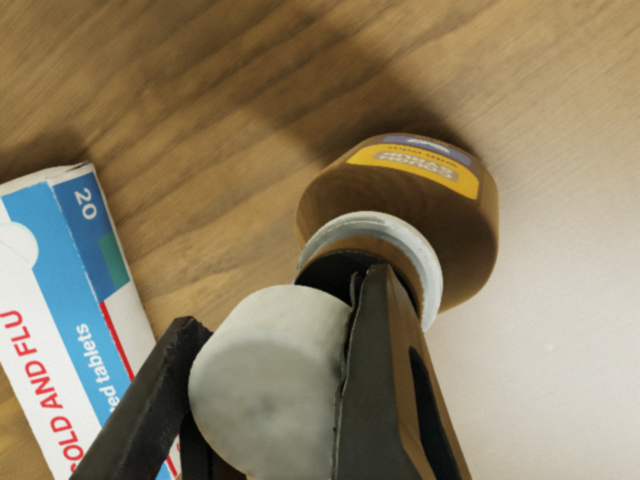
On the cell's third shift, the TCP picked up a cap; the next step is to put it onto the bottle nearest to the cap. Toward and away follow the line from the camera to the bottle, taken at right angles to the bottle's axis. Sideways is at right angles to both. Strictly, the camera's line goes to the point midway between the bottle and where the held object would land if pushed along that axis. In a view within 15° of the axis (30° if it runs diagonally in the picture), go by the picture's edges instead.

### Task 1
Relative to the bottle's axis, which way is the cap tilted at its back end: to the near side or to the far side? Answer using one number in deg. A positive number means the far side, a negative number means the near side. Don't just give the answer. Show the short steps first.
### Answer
If it were straight, the cap would be seen about 31° from end-on
It's seen about 36° from end-on
Its back end leans 36 - 31 = 5° to the far side, so its leading end points to the near side
Answer: 5
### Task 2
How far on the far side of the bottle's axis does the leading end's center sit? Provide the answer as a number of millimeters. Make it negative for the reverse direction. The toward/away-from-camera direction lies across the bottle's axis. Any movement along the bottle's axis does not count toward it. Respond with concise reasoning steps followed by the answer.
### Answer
Leading end at [301, 362], bottle at [352, 314]
Gap along the axis ≈ 9.1 mm
Pushed straight on, it lands at [314, 341]
Its miss has a component of 42.0 px to the far side
Scale that way ≈ 4.81 px/mm
Offset = 42.0 / 4.81 = 8.7 mm
Answer: 8.7
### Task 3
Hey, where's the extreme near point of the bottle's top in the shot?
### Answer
[384, 258]
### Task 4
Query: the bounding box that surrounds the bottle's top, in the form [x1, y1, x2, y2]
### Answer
[286, 249, 420, 376]
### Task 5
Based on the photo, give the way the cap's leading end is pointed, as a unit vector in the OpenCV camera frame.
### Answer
[0.28, -0.36, 0.89]
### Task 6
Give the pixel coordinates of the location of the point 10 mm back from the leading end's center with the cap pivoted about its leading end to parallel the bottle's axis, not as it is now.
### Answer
[285, 390]
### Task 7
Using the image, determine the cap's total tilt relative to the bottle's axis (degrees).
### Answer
5
